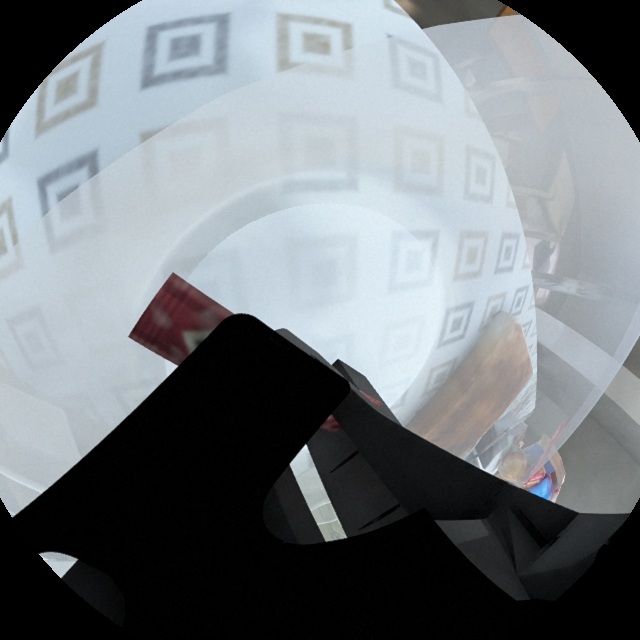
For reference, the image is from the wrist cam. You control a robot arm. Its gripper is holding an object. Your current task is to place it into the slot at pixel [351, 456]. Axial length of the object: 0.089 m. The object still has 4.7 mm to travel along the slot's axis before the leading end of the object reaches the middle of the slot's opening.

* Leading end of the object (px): (357, 419)
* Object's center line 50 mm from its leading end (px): (261, 375)
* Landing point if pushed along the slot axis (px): (363, 421)

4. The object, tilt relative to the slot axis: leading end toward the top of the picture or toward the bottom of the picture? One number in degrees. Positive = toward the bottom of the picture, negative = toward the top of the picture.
1

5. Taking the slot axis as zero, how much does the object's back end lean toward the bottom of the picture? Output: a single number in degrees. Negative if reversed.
-1
